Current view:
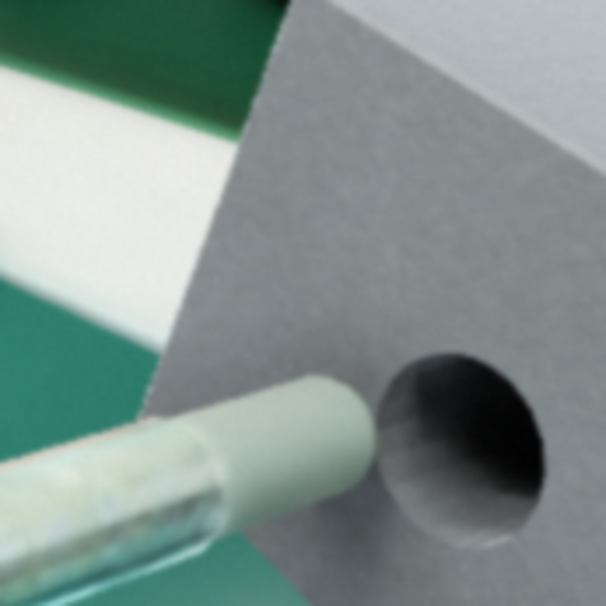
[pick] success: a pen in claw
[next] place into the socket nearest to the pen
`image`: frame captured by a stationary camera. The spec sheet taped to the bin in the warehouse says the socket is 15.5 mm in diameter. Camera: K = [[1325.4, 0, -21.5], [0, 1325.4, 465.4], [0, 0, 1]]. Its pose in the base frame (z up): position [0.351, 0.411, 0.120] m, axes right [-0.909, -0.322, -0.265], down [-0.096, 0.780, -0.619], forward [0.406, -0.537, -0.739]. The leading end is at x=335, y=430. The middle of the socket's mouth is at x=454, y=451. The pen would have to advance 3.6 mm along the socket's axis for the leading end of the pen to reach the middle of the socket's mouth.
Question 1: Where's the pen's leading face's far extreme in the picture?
x=295, y=444

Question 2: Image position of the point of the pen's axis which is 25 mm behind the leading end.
x=100, y=510

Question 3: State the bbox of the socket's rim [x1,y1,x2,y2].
[375, 353, 544, 546]

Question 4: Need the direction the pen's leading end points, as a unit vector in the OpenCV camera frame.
[0.82, -0.25, 0.52]

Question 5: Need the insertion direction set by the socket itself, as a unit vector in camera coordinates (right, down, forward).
[0.82, -0.22, 0.53]

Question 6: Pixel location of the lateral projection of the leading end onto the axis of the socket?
x=424, y=461

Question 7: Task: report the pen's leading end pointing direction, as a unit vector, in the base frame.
[-0.51, -0.73, -0.45]

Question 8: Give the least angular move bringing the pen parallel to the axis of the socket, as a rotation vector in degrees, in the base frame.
[1, -1, -1]

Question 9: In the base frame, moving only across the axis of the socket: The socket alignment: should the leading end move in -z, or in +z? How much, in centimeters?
+z, 0.21 cm

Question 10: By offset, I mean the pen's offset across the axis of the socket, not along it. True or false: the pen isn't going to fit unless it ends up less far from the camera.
True

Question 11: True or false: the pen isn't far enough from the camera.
False

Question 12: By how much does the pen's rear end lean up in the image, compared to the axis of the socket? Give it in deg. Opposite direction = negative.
-1

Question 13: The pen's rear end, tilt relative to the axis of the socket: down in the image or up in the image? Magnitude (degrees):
Down, 1°
